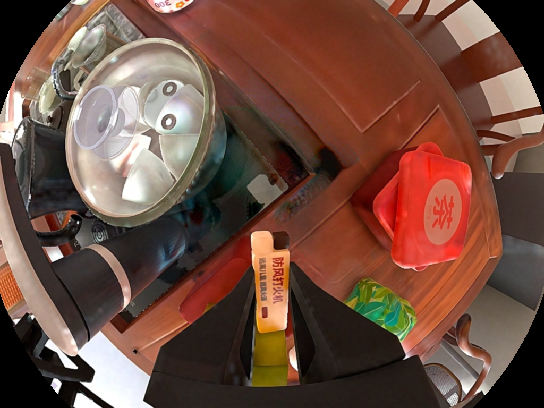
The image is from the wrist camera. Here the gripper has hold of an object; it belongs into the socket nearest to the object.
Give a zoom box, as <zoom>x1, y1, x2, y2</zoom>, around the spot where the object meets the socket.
<zoom>190, 210, 360, 380</zoom>
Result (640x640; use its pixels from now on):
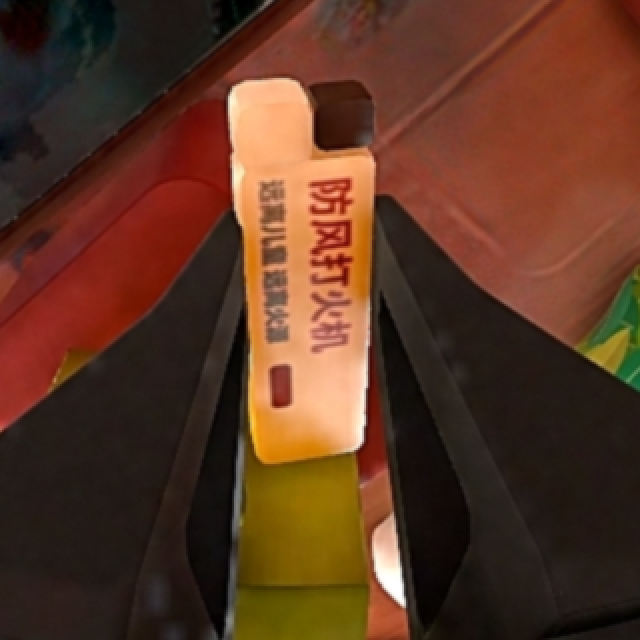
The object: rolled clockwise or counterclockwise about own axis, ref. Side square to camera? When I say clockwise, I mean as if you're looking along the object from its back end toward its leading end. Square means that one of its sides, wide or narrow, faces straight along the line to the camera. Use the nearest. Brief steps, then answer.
Across its leading end, its midline runs from (256, 449) to (356, 434)
Square to the camera, that would run from (255, 442) to (357, 441)
So it's rolled about 11° counterclockwise
Answer: counterclockwise
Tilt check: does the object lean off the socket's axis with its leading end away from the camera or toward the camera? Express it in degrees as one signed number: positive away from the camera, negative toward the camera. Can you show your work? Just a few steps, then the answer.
If it were straight, the object would be seen about 48° from end-on
It's seen about 40° from end-on
Its back end leans 48 - 40 = 8° toward the camera, so its leading end points away from the camera
Answer: 8
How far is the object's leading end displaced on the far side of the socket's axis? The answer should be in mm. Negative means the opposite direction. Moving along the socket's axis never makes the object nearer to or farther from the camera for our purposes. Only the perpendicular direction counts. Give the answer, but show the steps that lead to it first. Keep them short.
Leading end at (306, 442), socket at (180, 499)
Gap along the axis ≈ 1.1 mm
Pushed straight in, it lands at (306, 446)
Its miss has a component of 47.6 px away from the camera
Scale that way ≈ 3.7 px/mm
Offset = 47.6 / 3.7 = 12.9 mm
Answer: 12.9
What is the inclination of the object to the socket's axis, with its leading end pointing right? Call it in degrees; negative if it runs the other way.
1
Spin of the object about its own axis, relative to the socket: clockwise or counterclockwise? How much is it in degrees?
11 deg counterclockwise
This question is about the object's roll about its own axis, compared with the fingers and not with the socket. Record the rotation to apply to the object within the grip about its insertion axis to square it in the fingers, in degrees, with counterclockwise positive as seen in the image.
-10°
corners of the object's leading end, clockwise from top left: (252, 431), (349, 416), (362, 452), (260, 469)
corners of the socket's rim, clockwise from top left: (122, 471), (248, 478), (244, 528), (108, 519)
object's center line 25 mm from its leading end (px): (305, 348)
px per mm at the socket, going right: 5.9
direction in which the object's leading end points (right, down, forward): [0.01, 0.97, 0.24]
